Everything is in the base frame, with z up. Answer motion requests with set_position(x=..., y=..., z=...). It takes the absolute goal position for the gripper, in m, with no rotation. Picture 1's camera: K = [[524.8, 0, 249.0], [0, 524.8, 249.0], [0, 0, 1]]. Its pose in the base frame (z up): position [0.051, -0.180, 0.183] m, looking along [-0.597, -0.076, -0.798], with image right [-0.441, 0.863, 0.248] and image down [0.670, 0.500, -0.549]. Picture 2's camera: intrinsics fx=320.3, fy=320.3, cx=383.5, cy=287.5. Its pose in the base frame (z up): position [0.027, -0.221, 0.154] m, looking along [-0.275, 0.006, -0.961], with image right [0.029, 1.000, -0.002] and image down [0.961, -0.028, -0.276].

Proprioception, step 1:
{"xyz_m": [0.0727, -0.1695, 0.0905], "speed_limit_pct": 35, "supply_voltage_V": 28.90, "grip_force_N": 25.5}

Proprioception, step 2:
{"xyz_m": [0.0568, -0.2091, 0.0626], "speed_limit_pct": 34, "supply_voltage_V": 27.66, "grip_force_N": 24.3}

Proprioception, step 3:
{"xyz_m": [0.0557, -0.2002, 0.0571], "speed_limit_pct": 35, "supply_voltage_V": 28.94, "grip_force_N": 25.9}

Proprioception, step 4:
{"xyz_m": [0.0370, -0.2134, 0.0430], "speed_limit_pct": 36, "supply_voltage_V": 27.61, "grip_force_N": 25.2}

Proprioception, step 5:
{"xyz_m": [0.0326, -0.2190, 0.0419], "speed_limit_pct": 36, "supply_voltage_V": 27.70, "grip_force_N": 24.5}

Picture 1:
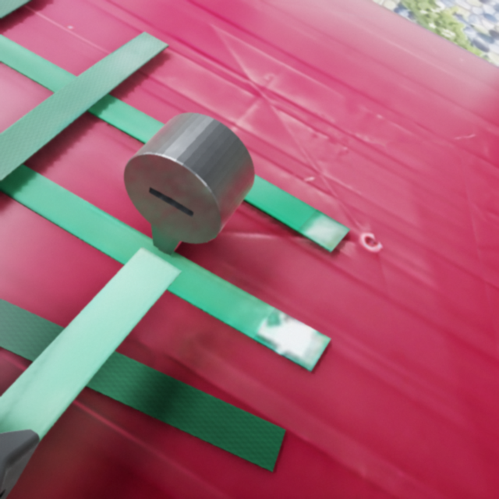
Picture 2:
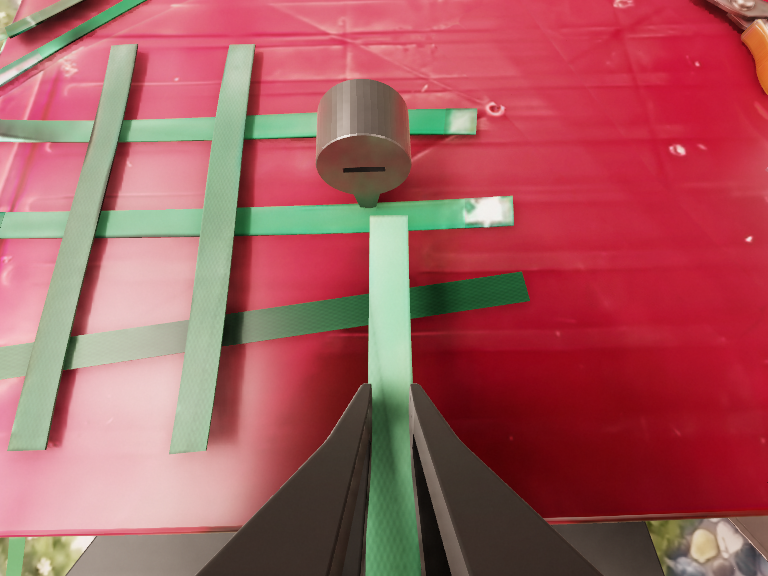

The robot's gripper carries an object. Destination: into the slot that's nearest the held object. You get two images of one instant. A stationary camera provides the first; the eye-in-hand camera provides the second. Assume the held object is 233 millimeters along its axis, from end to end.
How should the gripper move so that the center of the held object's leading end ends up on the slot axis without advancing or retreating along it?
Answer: set_position(x=0.0326, y=-0.2290, z=0.0436)
